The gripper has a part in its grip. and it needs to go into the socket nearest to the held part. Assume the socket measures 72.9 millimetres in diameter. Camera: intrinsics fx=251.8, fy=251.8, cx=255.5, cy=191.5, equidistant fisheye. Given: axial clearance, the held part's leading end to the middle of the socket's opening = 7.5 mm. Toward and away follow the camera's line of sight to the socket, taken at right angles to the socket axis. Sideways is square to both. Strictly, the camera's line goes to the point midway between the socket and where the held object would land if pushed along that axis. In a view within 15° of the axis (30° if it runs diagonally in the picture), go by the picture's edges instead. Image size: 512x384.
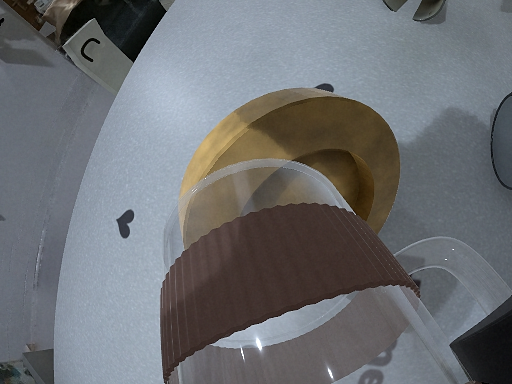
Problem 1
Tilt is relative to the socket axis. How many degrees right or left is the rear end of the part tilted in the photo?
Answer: 5° left.
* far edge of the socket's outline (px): (331, 261)
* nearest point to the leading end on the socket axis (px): (321, 235)
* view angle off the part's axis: 44 degrees
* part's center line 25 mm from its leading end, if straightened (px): (286, 297)
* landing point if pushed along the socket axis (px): (252, 234)
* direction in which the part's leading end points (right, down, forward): [-0.23, -0.48, 0.85]
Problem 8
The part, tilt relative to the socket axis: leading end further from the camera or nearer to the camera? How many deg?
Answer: 5 degrees further
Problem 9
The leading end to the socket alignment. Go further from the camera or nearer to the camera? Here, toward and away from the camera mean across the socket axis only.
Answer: further
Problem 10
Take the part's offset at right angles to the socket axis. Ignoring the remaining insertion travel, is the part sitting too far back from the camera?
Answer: No.
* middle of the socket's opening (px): (312, 225)
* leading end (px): (258, 246)
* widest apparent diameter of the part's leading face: 186 px
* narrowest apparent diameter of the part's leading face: 140 px
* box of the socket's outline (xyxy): [234, 148, 374, 280]
